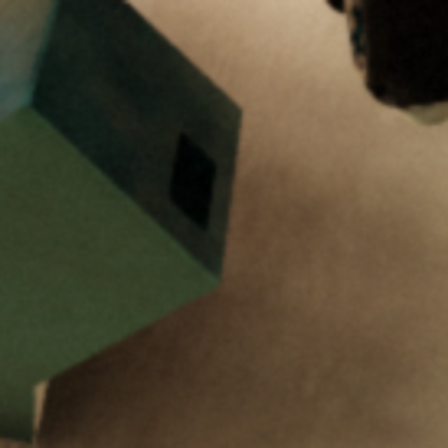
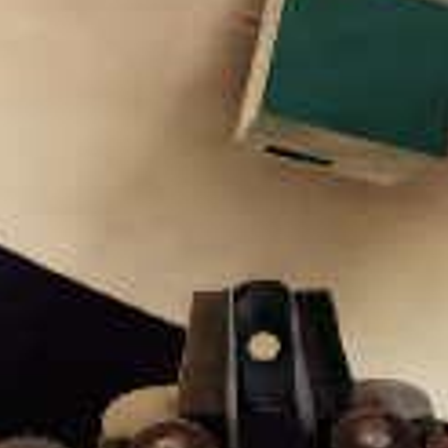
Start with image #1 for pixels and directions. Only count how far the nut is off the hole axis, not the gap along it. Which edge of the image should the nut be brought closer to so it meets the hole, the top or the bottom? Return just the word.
top

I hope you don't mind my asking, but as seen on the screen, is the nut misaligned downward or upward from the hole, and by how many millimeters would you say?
Downward, 3.2 mm

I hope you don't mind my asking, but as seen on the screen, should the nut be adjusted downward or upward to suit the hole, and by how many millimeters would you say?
Upward, 3.2 mm

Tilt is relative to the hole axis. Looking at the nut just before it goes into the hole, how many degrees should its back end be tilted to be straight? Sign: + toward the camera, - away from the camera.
+12.3°

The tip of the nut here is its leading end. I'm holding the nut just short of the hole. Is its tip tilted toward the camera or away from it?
Toward the camera.

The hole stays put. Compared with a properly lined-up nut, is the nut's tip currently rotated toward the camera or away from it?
The tip is rotated 12.3° toward the camera.

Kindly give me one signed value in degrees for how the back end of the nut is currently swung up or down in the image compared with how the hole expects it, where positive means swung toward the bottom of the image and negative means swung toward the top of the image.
-8.2°
